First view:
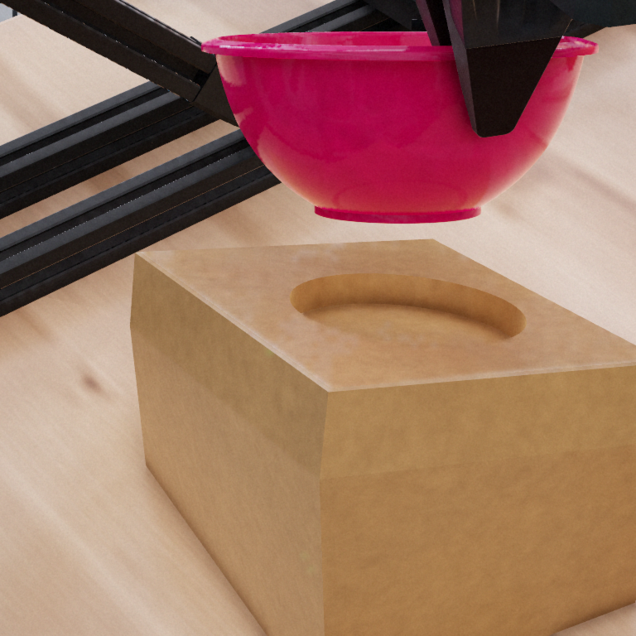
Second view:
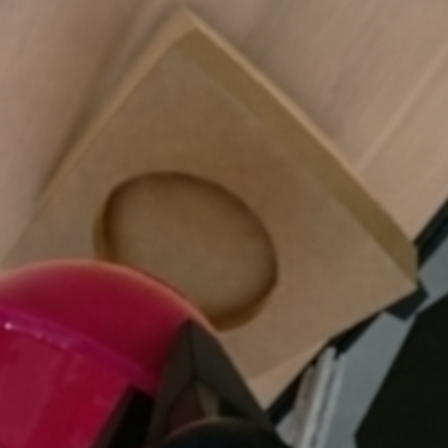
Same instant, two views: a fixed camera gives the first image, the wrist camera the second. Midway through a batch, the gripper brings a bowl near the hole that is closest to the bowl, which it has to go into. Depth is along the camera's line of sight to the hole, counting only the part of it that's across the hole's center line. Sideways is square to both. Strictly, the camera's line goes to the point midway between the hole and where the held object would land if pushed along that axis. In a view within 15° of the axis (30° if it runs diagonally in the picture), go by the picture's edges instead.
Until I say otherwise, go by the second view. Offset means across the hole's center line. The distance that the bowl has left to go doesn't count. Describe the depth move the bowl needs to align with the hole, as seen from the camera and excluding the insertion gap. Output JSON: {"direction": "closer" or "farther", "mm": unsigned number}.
{"direction": "closer", "mm": 10}
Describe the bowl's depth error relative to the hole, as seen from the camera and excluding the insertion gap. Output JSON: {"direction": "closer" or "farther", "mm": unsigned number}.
{"direction": "farther", "mm": 10}
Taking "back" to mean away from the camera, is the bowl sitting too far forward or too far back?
too far back
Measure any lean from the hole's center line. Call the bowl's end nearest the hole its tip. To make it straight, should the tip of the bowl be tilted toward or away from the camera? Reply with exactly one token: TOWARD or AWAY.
AWAY
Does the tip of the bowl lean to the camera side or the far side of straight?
It leans to the camera side, by 8.4°.
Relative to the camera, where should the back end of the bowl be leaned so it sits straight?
Toward the camera
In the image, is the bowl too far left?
Yes
